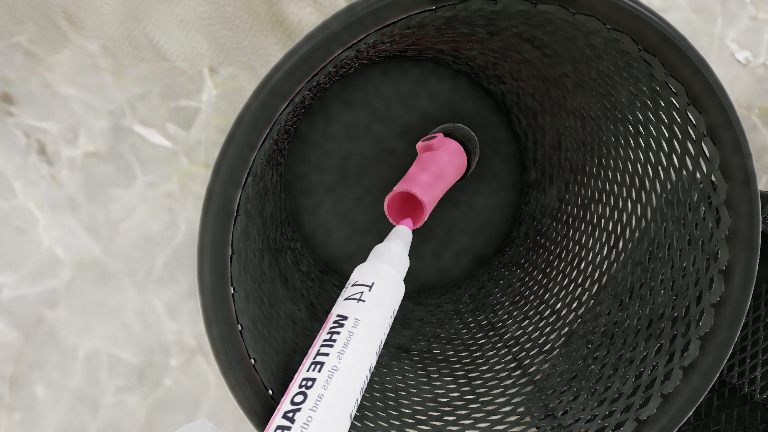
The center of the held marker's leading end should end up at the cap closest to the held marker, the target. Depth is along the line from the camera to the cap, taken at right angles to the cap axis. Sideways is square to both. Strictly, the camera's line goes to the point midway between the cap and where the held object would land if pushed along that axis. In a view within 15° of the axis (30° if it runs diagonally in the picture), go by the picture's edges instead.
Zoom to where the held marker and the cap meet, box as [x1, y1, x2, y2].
[340, 160, 480, 300]
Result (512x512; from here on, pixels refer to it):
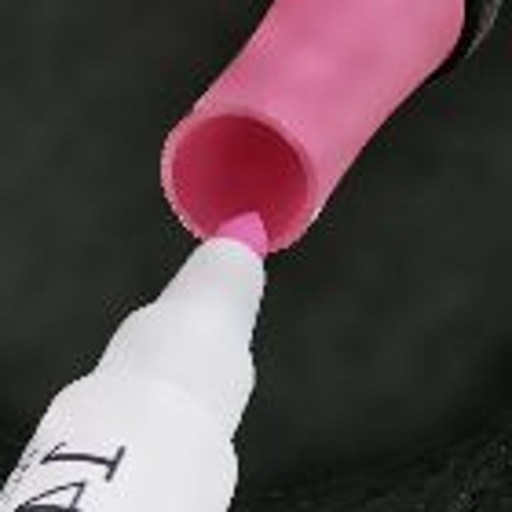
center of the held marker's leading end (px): (253, 216)
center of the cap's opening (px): (239, 181)
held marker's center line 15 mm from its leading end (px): (188, 353)
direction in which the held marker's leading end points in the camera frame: [0.29, -0.52, 0.81]
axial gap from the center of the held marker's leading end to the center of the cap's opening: 3 mm
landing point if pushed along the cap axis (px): (267, 197)
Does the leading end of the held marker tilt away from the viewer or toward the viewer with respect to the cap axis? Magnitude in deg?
4 degrees toward
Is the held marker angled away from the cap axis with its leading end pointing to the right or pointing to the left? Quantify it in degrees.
6 degrees left
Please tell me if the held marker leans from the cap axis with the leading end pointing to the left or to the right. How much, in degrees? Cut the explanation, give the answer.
6 degrees left
